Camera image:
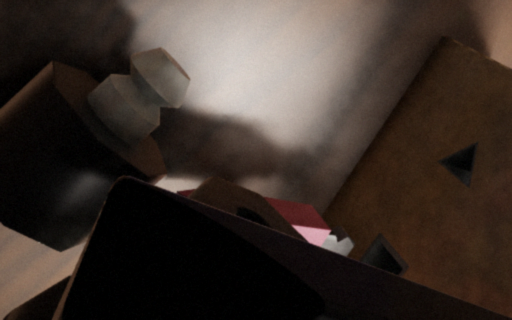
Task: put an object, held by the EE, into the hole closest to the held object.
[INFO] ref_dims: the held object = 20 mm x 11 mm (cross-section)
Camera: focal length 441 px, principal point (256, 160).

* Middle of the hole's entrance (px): (370, 278)
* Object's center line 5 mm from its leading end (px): (332, 247)
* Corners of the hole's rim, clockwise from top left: (378, 239), (402, 268), (362, 318), (342, 287)
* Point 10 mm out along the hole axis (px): (348, 276)
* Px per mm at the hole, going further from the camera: 2.6
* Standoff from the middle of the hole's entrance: 12.6 mm
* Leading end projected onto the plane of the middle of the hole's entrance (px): (372, 252)

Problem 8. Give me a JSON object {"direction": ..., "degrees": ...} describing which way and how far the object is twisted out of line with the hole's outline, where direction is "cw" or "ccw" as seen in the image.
{"direction": "ccw", "degrees": 2}

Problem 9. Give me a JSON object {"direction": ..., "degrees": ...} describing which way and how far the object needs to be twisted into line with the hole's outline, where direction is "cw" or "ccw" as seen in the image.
{"direction": "cw", "degrees": 2}
